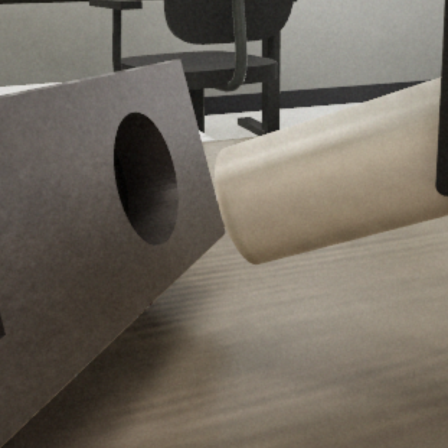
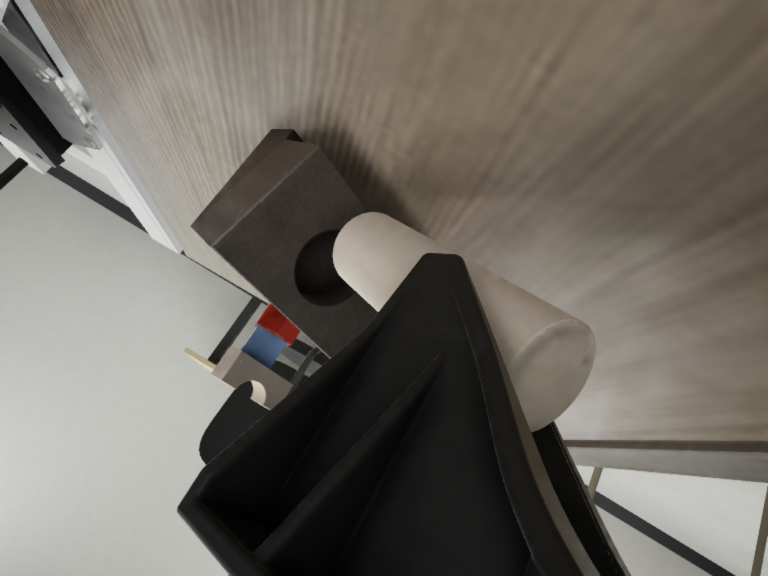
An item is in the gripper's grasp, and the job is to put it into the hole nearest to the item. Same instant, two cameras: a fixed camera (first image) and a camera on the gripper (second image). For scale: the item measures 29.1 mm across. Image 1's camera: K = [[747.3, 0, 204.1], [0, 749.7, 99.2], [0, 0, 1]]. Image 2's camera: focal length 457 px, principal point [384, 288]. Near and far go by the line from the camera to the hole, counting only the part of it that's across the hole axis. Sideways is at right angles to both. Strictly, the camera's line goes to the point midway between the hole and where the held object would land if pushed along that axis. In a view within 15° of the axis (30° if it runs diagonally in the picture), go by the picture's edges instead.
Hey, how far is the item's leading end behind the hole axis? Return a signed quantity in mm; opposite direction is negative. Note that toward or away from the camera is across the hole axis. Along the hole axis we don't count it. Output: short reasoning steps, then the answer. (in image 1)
Image 1: leading end at [242, 205], hole at [148, 177]
Image 2: leading end at [368, 250], hole at [332, 268]
Let g be the gap along the axis, d the offset away from image 1's camera, and s the offset downward in image 1
s ≈ 10.9 mm
In image 1 it looks 21.1 mm out along the axis: 0.9 g + 0.44 d - 0.01 s = 21.1
In image 2 it looks 7.8 mm out along the axis: 0.52 g - 0.78 d + 0.35 s = 7.8
Solving: g = 19.7 mm, d = 8.0 mm
Answer: 8.0
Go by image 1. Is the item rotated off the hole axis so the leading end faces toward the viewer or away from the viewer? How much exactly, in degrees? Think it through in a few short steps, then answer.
If it were straight, the item would be seen about 70° from end-on
It's seen about 69° from end-on
Its tail end leans 70 - 69 = 1° toward the viewer, so its leading end points away from the viewer
Answer: away, 1 degree
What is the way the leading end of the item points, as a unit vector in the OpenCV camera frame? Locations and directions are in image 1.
[-0.88, 0.31, 0.36]
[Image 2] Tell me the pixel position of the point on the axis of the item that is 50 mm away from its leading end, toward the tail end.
[446, 305]
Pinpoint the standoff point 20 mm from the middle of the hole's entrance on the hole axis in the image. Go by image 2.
[355, 283]
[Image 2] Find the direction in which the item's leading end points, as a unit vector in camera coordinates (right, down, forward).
[-0.47, -0.38, 0.79]
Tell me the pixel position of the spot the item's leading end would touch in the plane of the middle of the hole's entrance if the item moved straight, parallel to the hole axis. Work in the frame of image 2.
[344, 238]
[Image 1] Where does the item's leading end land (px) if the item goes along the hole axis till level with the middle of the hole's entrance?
[170, 218]
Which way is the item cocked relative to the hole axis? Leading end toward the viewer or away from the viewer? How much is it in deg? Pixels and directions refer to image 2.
away, 1 degree
